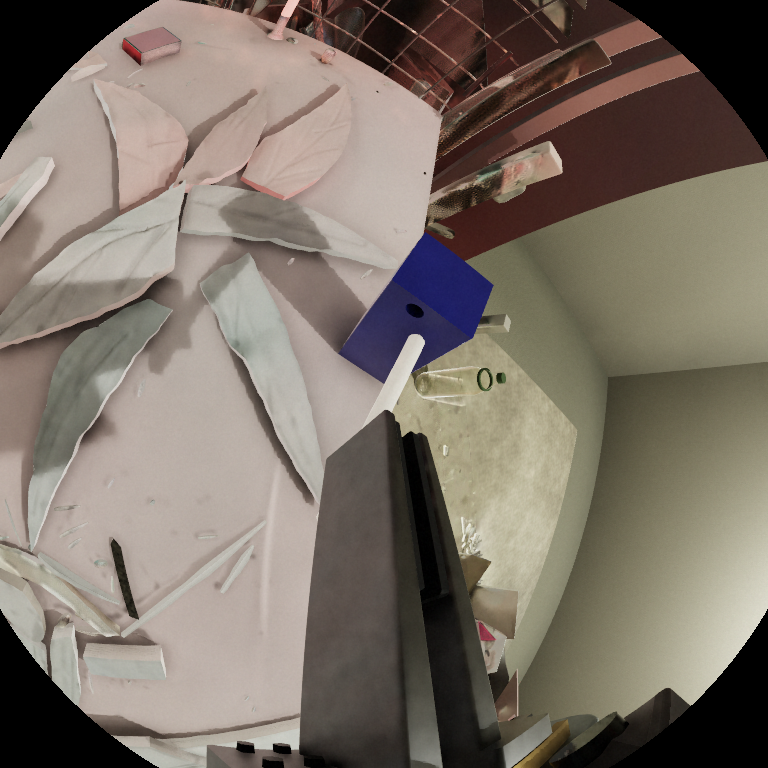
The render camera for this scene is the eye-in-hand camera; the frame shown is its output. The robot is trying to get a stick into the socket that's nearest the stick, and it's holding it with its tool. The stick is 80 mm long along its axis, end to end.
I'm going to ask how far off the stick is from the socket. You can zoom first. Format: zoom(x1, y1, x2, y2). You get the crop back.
zoom(330, 260, 470, 400)
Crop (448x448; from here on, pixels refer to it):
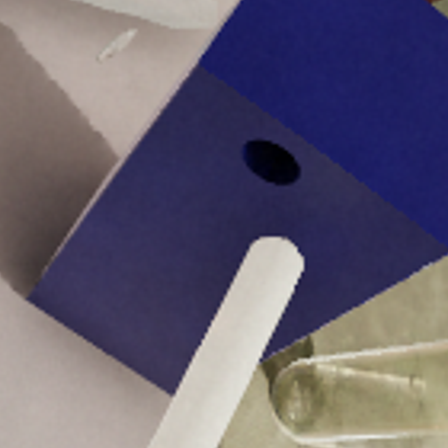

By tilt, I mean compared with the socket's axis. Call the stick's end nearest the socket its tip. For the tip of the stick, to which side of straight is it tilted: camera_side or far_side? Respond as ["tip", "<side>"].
["tip", "camera_side"]

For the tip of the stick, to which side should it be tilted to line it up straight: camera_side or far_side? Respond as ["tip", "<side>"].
["tip", "far_side"]

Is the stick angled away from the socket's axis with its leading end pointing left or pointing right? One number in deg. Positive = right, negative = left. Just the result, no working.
-2

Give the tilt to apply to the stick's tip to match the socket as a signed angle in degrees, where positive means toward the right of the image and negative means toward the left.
+2°

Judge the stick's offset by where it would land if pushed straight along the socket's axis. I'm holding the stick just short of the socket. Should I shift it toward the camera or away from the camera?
I should shift it toward the camera.

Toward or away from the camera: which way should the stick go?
Toward the camera

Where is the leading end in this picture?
(282, 246)

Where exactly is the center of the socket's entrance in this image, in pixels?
(270, 162)

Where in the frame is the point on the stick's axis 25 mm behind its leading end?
(198, 415)

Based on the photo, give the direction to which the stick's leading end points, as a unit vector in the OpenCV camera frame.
[0.43, -0.84, 0.32]

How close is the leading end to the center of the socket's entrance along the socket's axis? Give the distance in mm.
4.3 mm

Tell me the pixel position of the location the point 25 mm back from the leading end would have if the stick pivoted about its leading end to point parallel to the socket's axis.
(195, 409)

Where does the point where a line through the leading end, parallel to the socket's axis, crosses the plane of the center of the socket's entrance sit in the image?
(296, 221)

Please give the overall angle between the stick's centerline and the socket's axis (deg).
3°
